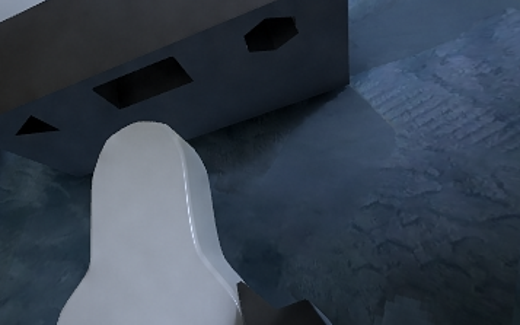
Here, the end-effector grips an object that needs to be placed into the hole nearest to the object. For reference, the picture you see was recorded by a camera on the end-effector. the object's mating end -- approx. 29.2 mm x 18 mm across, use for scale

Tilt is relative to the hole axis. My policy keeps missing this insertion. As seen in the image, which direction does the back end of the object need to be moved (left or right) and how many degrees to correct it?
Right, 6 degrees

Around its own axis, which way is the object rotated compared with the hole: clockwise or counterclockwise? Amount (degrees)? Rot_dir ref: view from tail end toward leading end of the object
counterclockwise, 1°

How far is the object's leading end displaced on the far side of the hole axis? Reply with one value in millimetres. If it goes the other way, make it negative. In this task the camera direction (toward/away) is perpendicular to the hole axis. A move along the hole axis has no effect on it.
-8.0

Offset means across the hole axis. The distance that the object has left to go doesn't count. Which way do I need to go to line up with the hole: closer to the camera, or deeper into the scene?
Deeper into the scene.
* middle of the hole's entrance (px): (143, 84)
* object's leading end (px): (148, 132)
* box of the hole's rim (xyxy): [90, 55, 193, 109]
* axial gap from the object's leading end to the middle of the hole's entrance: 21.8 mm
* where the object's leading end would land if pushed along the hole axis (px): (138, 73)
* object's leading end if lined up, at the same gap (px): (153, 141)
